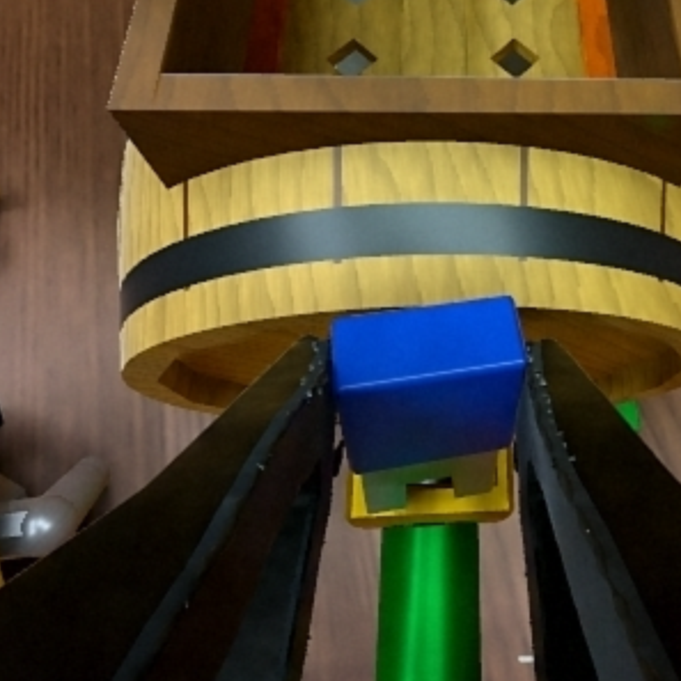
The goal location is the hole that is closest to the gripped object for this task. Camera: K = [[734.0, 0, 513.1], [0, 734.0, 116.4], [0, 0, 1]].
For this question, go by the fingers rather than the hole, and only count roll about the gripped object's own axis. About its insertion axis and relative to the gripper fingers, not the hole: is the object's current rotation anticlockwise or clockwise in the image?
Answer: anticlockwise

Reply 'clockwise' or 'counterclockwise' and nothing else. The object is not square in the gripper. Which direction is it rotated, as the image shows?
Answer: counterclockwise

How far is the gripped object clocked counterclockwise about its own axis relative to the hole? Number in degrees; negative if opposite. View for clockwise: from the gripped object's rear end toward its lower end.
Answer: 7.5

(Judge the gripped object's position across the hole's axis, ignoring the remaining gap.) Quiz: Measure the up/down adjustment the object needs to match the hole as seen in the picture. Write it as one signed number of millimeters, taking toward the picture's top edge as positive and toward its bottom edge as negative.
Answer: +4.5 mm

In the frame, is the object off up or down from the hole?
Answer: down

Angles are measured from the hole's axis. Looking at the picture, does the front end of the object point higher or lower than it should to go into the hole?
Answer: lower

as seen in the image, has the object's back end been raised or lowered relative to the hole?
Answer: it's been raised.

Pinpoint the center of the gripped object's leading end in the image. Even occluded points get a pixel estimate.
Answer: [429, 496]

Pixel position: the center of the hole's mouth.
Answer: [431, 467]

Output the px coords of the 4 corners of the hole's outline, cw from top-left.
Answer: [367, 452], [493, 447], [494, 483], [366, 488]

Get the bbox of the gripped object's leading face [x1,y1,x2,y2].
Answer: [370, 476, 488, 517]

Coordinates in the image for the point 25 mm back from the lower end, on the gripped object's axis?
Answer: [429, 432]

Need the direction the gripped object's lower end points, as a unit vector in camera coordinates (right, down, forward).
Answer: [-0.08, 0.72, 0.69]

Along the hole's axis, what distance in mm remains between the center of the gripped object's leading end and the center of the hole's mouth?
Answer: Unclear when looking along the axis: about 0 to 8 mm. A side view would settle it.

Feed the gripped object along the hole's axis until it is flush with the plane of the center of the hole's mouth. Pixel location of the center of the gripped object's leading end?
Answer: [429, 497]
